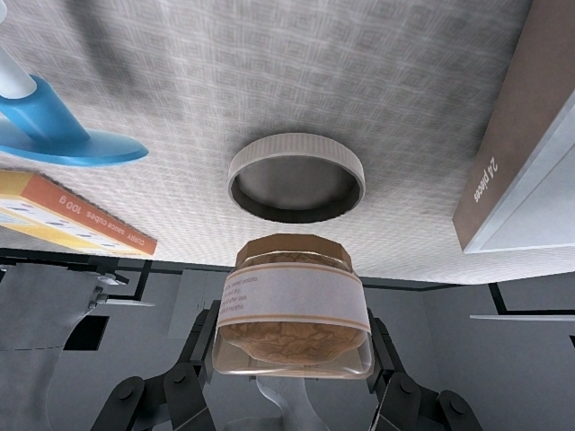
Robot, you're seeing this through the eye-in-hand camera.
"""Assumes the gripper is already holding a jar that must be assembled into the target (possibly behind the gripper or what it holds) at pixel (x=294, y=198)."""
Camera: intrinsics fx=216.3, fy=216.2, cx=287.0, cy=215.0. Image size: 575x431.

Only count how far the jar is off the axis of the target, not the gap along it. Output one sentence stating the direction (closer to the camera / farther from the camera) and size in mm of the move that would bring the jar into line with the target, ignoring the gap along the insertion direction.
Move it 31 mm closer to the camera.
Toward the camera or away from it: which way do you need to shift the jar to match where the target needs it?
Toward
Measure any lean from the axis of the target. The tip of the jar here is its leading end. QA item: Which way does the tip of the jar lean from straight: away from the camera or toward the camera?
The tip leans 10° away from the camera.
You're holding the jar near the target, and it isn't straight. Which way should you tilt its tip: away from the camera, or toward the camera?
toward
